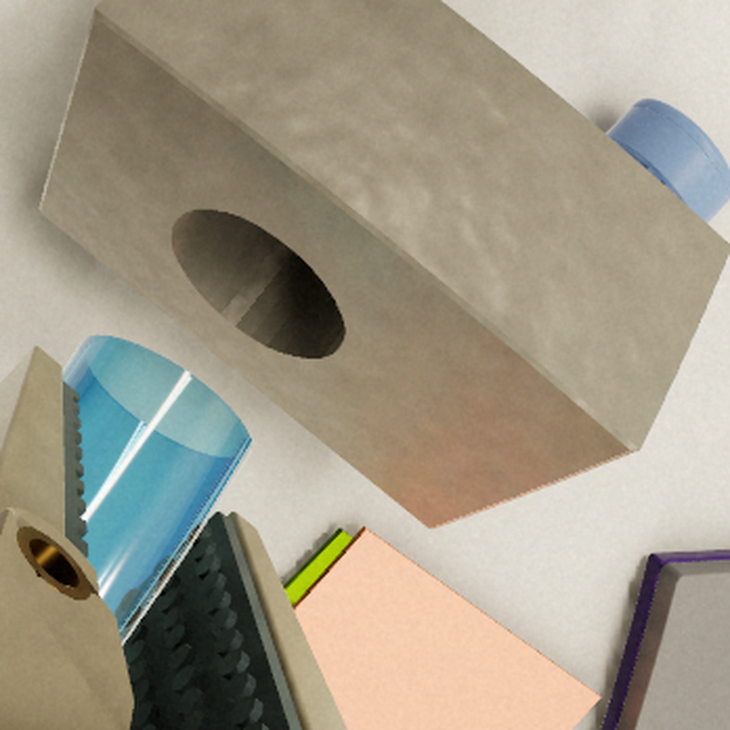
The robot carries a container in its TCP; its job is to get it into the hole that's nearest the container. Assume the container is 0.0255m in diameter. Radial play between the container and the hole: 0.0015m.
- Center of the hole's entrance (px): x=255, y=286
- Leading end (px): x=164, y=400
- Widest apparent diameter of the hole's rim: 207 px
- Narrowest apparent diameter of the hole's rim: 95 px
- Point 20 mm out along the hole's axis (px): x=169, y=393
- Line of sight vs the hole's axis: 63°
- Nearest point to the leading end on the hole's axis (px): x=157, y=408
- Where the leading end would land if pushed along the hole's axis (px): x=264, y=276

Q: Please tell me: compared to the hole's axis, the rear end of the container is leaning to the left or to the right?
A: Right

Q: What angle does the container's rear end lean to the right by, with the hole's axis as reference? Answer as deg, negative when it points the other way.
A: 5

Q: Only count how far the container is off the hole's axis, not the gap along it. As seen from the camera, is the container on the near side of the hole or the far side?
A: near

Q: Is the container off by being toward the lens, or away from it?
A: Toward the lens, 4.0 mm.
